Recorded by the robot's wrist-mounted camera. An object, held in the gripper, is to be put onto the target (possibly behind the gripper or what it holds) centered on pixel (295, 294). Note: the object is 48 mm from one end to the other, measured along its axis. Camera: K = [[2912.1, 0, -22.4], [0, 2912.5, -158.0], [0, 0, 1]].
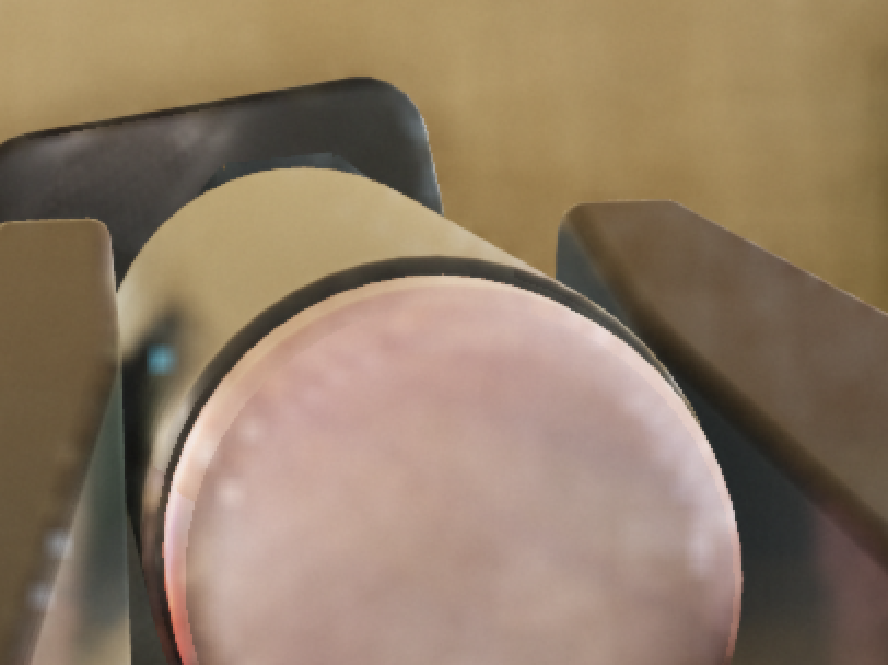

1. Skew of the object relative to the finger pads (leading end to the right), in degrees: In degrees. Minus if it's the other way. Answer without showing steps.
0
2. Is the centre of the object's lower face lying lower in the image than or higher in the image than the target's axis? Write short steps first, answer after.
Leading end at (304,370), target at (295,294)
Gap along the axis ≈ 2.4 mm
Pushed straight on, it lands at (299,375)
Its miss has a component of 80.4 px toward the bottom of the picture
Scale that way ≈ 23.27 px/mm
Offset = 80.4 / 23.27 = 3.5 mm
Answer: Lower
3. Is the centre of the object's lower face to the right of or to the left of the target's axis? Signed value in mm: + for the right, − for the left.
0.1
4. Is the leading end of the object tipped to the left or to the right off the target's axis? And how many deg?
0°
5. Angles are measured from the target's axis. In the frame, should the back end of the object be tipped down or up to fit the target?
up
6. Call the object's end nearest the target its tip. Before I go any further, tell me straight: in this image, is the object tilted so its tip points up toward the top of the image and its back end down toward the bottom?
Yes
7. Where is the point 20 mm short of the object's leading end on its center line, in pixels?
(353,436)
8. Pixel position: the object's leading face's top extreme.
(301,167)
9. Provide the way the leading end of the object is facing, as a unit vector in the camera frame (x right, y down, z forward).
[0.02, 0.06, 1.00]
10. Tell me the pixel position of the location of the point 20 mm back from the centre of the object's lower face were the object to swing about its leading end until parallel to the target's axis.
(349,317)
